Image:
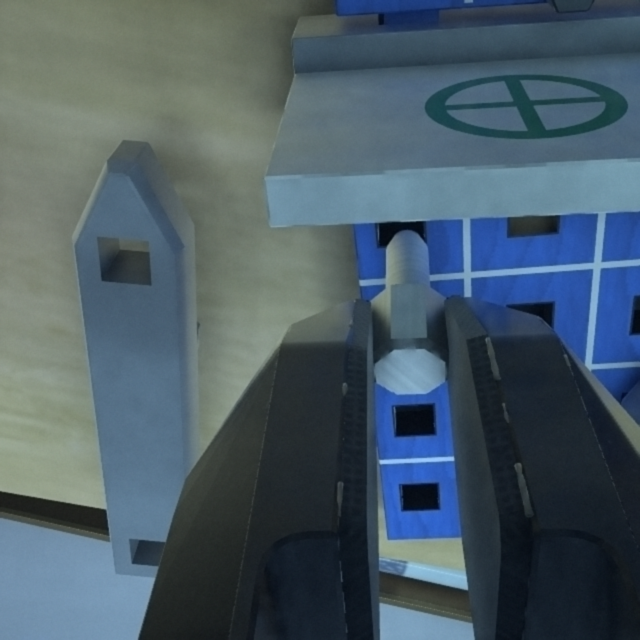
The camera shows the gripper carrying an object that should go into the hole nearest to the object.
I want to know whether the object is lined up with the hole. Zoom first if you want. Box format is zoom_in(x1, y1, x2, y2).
zoom_in(250, 150, 550, 450)
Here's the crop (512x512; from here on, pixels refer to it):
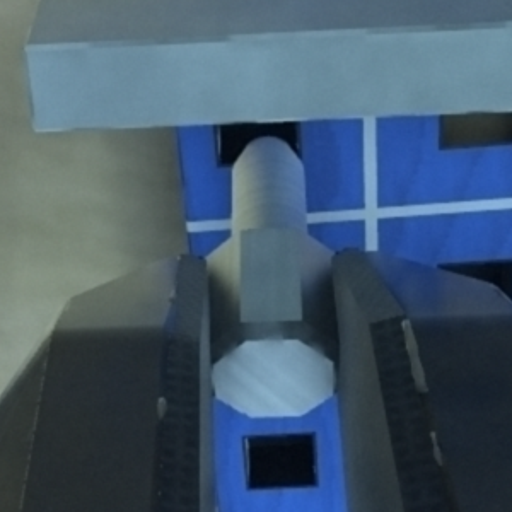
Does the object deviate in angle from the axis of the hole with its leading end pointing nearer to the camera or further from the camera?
Nearer
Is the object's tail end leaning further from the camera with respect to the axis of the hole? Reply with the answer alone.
Yes
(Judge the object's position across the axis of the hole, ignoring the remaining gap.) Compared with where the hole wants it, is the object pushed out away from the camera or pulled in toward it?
Pulled in
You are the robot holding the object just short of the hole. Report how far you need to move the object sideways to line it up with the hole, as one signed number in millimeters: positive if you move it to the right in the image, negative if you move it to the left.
-1 mm
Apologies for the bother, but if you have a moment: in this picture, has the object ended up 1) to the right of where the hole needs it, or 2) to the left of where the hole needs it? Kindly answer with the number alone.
1
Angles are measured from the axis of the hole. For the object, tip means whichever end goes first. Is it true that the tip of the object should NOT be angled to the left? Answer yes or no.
no
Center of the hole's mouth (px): [256, 126]
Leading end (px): [267, 152]
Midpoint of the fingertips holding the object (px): [268, 278]
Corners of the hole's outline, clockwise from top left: [213, 93], [294, 86], [298, 158], [220, 164]
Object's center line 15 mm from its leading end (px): [270, 268]
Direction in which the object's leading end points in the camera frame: [0.06, -0.72, 0.70]
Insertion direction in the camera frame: [0.06, -0.56, 0.83]
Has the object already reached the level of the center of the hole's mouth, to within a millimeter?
No
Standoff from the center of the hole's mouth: 11 mm
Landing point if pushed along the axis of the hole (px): [263, 100]
